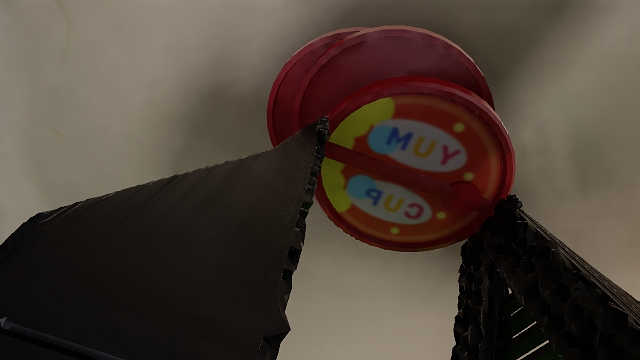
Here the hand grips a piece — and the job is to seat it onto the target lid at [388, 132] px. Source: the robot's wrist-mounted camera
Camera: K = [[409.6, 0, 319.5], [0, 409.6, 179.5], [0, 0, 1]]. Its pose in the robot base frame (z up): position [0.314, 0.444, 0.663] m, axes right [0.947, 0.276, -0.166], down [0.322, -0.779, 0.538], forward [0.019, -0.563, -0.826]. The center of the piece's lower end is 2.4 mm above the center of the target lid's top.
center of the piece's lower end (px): (406,170)
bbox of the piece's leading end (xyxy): [311, 76, 512, 243]
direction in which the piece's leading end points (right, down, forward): [0.16, -0.55, 0.82]
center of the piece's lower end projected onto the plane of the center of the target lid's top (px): (406,165)
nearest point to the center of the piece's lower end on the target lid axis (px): (388,136)
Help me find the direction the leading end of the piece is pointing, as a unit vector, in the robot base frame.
[-0.01, 0.02, -1.00]
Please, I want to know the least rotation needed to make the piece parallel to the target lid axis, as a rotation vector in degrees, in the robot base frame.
[-1, 0, 0]
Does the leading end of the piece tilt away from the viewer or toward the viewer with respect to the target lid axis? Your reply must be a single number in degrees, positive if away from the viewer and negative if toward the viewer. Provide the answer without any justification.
-1
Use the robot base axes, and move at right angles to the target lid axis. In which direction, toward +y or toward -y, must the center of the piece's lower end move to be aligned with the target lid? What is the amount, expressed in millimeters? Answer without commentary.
+y, 7.3 mm
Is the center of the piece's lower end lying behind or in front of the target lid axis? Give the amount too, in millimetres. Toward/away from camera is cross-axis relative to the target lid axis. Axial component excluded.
behind, 9.6 mm
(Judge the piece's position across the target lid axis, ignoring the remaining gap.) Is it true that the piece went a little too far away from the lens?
Yes
